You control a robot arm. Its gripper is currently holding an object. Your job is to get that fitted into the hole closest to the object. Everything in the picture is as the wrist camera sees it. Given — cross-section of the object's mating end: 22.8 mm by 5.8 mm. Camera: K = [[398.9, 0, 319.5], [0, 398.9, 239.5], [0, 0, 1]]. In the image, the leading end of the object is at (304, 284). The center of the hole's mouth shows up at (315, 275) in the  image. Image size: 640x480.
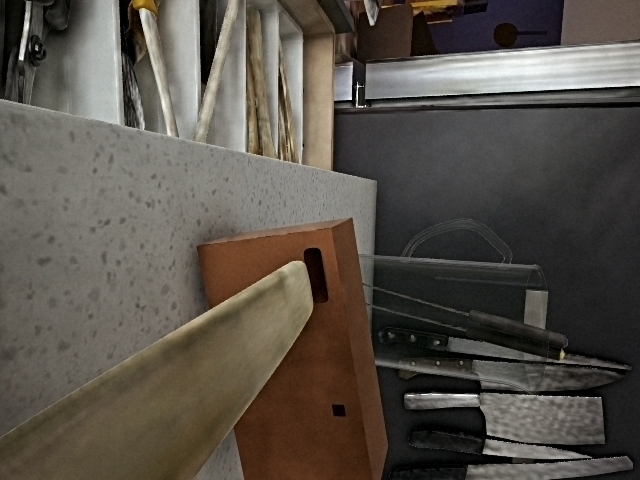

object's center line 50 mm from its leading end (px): (264, 323)
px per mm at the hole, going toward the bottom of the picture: 2.2
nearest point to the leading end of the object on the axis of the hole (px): (303, 285)
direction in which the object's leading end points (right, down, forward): [0.19, -0.11, 0.98]
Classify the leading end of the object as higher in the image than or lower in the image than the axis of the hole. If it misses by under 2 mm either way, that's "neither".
neither
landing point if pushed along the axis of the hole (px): (317, 274)
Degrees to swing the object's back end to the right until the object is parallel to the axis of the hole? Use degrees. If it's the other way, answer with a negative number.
-6.5
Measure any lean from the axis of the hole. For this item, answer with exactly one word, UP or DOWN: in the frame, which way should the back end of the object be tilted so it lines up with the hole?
DOWN
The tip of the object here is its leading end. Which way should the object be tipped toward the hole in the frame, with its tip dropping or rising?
rising
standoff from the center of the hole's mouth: 16.0 mm
